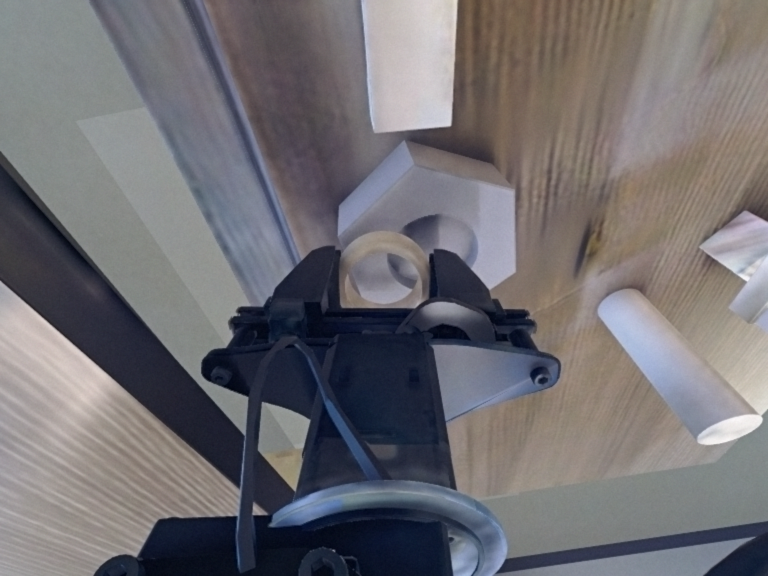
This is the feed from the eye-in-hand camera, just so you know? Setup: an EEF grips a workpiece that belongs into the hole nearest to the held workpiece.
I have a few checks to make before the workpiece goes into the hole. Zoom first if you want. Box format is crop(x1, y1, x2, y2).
crop(240, 50, 610, 420)
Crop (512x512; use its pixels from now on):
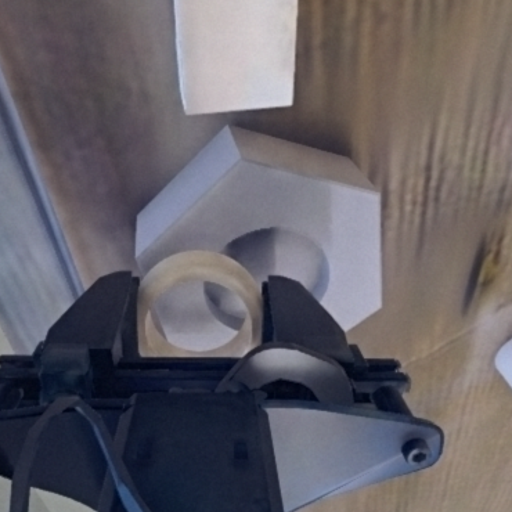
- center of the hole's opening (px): (266, 285)
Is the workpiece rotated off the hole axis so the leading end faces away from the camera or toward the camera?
away
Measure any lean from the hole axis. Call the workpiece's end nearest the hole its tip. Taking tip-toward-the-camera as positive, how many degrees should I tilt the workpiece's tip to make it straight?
12.1 degrees
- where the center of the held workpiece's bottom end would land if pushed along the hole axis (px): (196, 293)
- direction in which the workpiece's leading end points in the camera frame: [0.00, -0.47, 0.88]
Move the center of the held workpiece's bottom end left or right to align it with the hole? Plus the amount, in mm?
right, 24.2 mm
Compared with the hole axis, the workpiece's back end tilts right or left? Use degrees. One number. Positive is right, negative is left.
-1.8
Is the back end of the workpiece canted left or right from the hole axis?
left
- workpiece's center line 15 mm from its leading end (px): (198, 329)
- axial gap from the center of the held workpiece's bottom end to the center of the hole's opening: 8.4 mm
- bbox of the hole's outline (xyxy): [203, 227, 329, 334]
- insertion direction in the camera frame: [-0.08, -0.63, 0.77]
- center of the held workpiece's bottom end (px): (198, 308)
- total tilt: 12.2°
